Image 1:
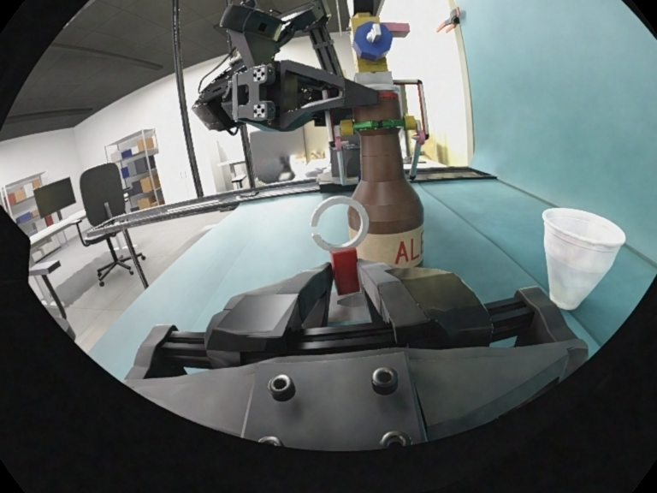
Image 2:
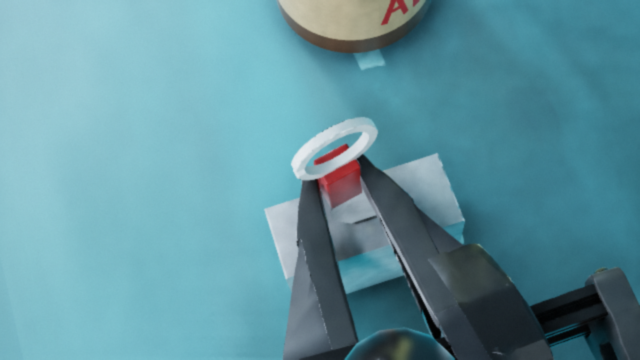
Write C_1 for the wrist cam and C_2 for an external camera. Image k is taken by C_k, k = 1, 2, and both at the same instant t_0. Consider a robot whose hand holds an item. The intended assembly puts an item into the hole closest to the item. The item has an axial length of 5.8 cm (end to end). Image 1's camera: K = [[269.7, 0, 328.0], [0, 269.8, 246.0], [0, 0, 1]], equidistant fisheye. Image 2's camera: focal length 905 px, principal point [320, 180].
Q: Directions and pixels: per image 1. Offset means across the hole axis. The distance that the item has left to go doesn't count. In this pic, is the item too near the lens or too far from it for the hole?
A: Too far
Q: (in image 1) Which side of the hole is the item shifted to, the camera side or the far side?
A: The far side, 8 mm.
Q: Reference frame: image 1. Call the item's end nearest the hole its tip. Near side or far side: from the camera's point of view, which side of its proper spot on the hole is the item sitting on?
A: Far side
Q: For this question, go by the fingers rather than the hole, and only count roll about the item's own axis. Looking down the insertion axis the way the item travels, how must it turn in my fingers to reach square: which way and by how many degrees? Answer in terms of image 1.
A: Clockwise, 9 degrees
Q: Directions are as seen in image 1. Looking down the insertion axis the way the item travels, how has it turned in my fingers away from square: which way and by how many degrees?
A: Counterclockwise, 9 degrees
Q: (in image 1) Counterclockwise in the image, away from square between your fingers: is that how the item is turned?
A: Yes
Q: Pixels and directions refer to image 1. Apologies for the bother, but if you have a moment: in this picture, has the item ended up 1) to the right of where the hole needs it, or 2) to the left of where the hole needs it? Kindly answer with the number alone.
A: 2
